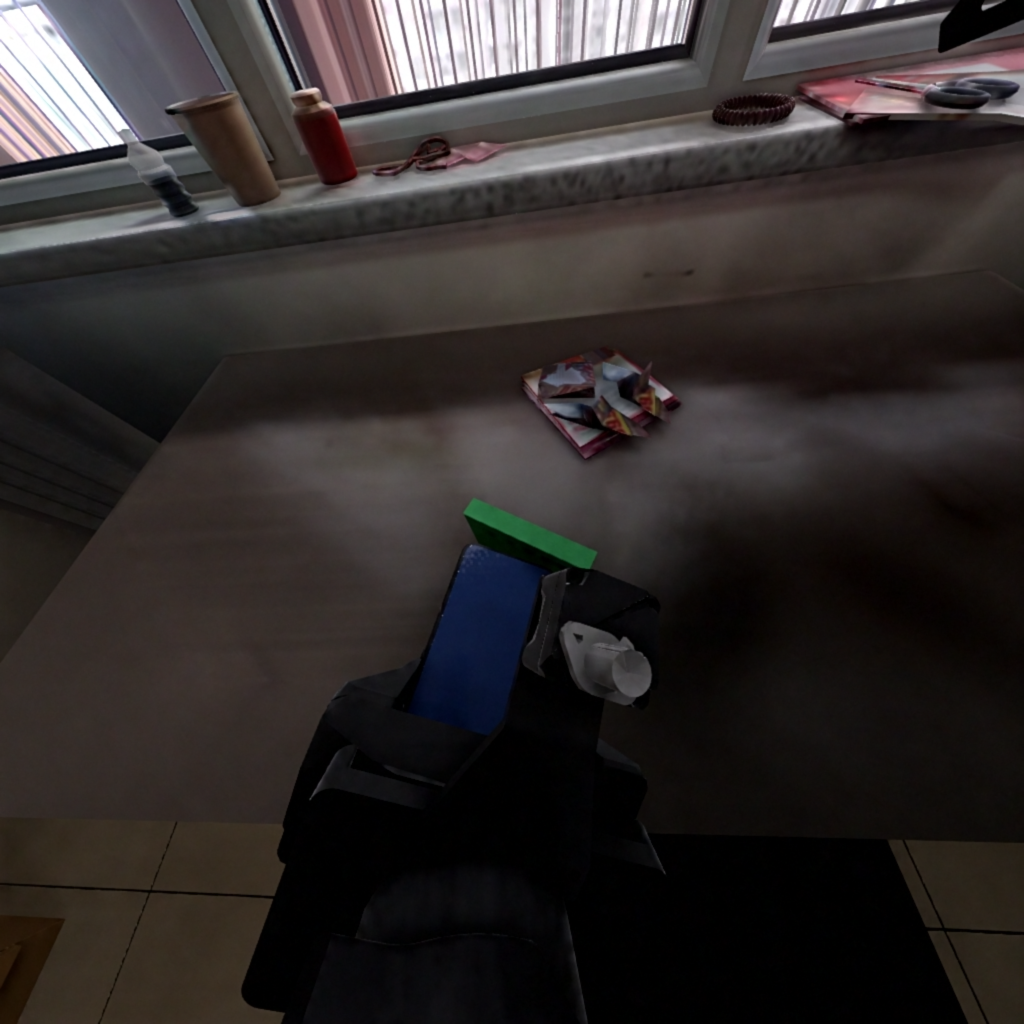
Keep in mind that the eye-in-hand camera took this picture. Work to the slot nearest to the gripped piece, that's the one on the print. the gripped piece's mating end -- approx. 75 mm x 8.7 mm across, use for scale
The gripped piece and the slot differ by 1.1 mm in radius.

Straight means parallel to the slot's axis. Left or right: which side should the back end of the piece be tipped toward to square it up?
Left
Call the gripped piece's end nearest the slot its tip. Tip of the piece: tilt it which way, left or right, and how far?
13° to the right
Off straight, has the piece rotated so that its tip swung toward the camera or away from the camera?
Away from the camera
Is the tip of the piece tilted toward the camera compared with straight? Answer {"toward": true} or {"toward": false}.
{"toward": false}
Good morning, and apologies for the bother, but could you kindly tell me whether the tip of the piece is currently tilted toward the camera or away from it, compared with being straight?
Away
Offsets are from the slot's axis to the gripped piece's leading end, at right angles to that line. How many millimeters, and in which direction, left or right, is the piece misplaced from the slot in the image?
4.4 mm, left
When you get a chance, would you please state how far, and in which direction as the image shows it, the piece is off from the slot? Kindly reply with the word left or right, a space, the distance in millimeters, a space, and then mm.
left 4.4 mm
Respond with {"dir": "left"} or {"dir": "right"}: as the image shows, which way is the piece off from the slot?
{"dir": "left"}
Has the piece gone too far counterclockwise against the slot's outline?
No
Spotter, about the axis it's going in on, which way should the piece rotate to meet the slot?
Counterclockwise
